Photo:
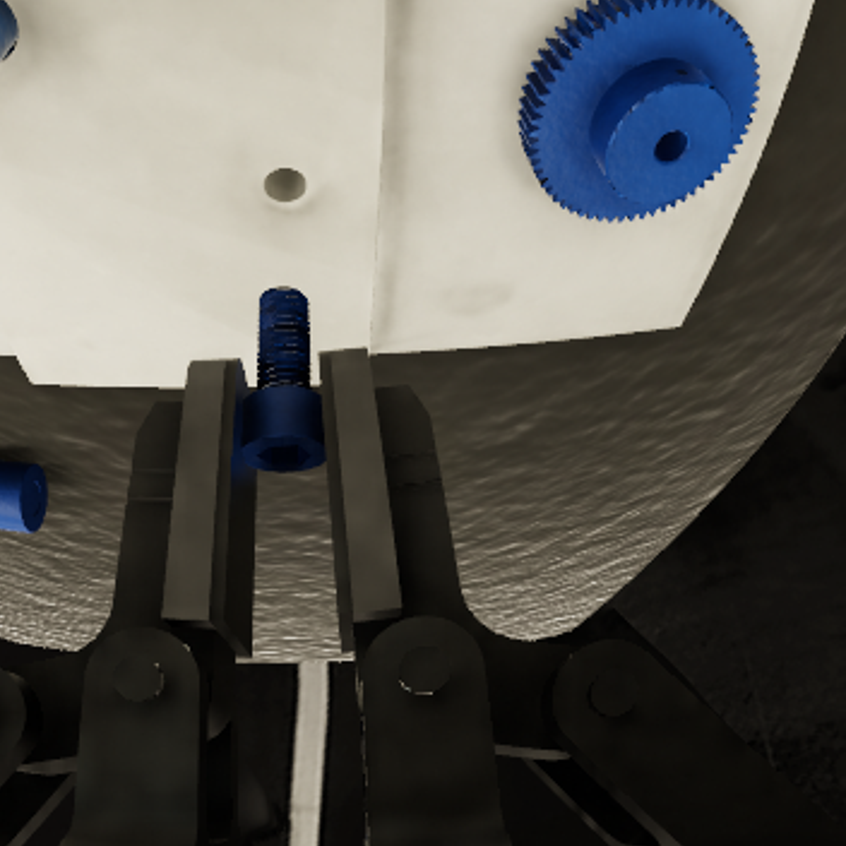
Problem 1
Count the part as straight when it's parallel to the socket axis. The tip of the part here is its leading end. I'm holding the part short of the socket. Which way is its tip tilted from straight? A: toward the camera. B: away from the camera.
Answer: A

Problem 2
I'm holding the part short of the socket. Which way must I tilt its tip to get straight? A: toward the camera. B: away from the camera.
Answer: B

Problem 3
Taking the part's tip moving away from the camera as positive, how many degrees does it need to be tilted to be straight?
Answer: 3.8°

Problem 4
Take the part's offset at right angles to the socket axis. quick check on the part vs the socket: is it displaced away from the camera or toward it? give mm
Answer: toward the camera, 10.4 mm

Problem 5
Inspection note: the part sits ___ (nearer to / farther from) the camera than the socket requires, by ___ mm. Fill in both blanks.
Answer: Nearer to, 10.4 mm
